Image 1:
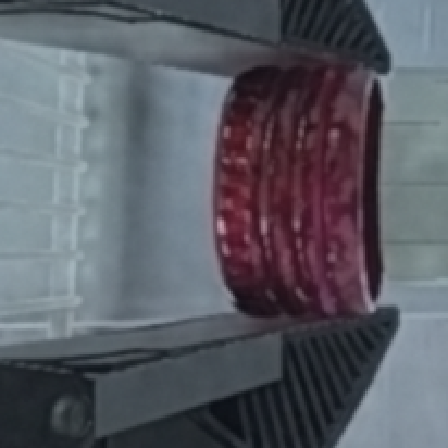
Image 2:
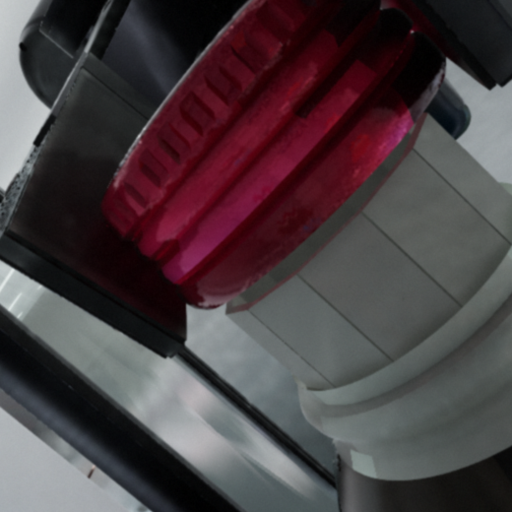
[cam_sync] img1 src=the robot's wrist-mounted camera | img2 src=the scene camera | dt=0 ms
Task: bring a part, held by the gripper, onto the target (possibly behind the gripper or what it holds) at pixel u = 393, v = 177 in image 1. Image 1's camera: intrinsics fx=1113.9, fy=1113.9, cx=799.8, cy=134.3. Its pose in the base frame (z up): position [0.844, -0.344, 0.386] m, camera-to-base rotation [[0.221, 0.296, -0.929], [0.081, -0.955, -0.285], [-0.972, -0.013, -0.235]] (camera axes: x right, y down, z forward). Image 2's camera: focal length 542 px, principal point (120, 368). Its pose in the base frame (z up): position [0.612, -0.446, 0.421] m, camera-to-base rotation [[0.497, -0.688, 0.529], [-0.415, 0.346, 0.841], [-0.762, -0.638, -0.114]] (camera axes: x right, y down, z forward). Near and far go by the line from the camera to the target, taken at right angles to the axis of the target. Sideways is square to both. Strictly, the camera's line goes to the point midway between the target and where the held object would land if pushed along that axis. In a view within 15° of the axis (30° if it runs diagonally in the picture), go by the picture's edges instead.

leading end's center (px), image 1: (377, 190)
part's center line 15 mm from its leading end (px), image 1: (271, 191)
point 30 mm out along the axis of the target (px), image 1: (174, 176)
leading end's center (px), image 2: (307, 201)
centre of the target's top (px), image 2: (312, 218)
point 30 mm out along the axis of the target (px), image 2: (138, 57)
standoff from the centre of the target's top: 2.6 mm
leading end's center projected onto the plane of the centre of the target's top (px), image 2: (323, 215)
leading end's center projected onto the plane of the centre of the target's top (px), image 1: (396, 190)

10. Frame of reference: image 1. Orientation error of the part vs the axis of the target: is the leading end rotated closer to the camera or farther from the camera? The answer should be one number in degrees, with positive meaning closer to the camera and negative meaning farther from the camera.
-1

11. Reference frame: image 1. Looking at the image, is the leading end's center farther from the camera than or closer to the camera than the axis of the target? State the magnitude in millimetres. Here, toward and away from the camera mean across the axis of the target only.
farther, 3.5 mm

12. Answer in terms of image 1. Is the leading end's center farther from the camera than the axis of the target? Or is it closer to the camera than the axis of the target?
farther

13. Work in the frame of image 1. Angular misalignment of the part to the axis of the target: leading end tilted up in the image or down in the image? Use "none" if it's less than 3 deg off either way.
none

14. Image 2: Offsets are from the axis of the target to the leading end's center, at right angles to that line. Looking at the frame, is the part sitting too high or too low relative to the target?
Too high

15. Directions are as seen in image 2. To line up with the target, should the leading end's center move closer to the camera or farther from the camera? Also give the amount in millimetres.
farther, 3.8 mm

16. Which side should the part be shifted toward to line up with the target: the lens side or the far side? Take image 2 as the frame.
the far side
